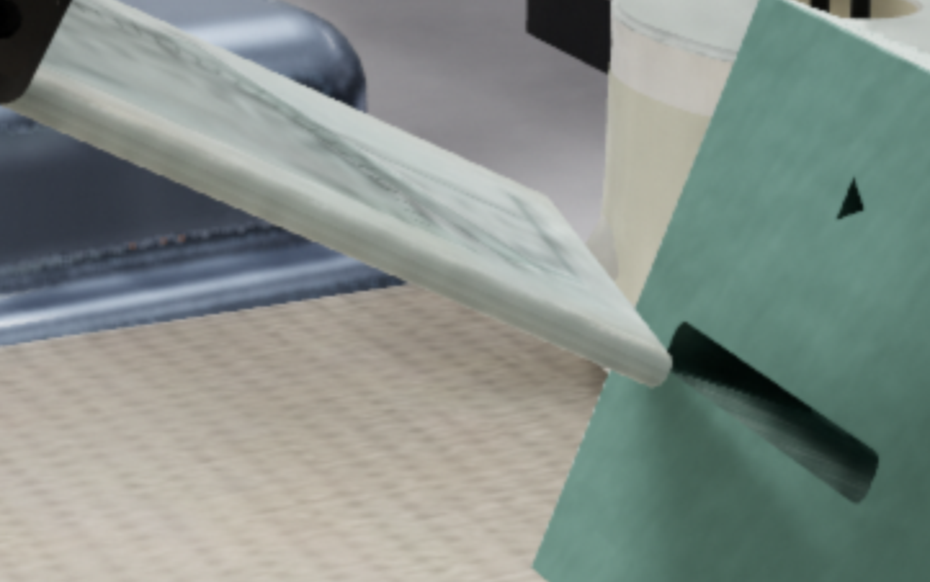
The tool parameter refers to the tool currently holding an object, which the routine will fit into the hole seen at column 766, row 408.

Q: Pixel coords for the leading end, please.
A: (604, 291)
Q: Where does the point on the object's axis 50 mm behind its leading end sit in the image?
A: (377, 189)
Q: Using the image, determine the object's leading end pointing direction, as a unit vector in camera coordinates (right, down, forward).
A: [0.79, 0.32, 0.52]
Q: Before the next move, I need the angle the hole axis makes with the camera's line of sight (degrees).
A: 57.6 degrees
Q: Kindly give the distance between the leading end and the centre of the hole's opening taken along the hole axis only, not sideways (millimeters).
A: 27 mm
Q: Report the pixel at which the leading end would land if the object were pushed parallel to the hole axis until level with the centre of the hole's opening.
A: (722, 328)
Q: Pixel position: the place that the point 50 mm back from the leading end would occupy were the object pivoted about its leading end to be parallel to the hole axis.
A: (372, 216)
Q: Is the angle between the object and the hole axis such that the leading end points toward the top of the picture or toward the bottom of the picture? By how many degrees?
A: Down, 5.7 degrees
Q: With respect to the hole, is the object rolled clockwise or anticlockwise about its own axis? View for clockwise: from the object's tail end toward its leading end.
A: Clockwise
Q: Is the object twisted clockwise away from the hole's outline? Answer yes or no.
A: Yes
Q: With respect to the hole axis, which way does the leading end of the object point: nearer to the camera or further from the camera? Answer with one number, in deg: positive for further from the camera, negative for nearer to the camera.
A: -2.2
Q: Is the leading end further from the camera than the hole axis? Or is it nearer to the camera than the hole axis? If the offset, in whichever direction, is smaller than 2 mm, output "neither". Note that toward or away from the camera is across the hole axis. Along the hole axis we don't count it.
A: Further
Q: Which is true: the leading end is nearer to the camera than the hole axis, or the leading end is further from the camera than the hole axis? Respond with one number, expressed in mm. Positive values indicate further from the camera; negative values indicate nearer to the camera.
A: 23
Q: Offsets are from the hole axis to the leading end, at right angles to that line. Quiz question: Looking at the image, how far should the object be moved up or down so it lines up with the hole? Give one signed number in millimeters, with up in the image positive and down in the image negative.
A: -12 mm
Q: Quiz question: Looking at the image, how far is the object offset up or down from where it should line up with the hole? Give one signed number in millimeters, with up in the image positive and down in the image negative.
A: +12 mm
